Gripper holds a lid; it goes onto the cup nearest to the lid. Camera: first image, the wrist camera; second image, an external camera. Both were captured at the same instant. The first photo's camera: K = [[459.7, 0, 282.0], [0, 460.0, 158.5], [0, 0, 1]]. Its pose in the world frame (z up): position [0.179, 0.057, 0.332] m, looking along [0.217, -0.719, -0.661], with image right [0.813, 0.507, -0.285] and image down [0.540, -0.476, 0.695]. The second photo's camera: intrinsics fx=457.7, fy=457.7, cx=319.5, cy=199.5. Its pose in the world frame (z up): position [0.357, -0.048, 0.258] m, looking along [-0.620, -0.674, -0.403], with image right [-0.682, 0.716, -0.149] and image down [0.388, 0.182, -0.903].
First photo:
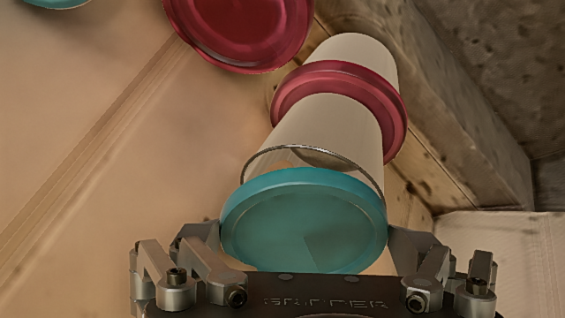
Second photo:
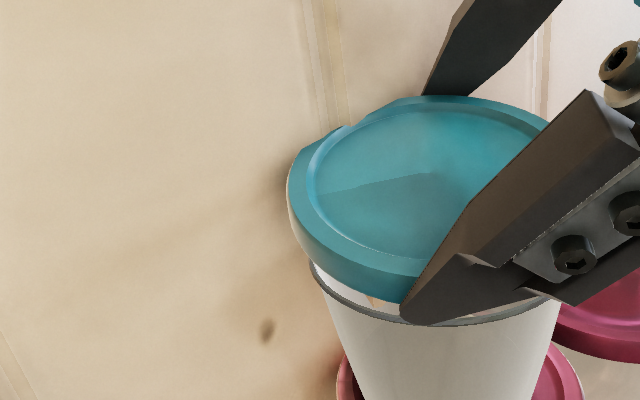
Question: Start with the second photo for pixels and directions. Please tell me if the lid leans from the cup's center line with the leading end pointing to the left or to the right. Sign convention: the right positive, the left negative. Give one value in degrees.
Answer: -3.2
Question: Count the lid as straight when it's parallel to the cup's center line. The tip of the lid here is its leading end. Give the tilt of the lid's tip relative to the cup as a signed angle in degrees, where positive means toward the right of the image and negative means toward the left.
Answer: -3.2°
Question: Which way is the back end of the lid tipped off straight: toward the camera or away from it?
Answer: The back end is tipped toward the camera.
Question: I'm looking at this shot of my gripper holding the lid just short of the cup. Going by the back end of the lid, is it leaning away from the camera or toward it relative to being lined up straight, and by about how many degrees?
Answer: Toward the camera, 15.9°
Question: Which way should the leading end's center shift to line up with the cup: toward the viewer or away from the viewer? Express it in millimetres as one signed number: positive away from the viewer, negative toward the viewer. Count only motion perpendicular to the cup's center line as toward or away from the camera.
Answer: 0.5
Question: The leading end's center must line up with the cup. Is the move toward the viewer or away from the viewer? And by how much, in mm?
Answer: away, 0.5 mm
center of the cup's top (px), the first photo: (310, 201)
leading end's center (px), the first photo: (303, 226)
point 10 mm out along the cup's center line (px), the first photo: (305, 216)
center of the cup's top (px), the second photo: (433, 238)
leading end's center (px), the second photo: (429, 190)
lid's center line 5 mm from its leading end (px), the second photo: (429, 176)
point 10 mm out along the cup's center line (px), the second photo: (431, 208)
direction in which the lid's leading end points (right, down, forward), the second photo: [0.14, 0.75, 0.64]
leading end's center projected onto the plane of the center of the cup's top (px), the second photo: (432, 239)
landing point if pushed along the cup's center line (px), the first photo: (311, 201)
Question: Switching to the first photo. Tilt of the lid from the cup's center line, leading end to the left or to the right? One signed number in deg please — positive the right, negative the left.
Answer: -15.1
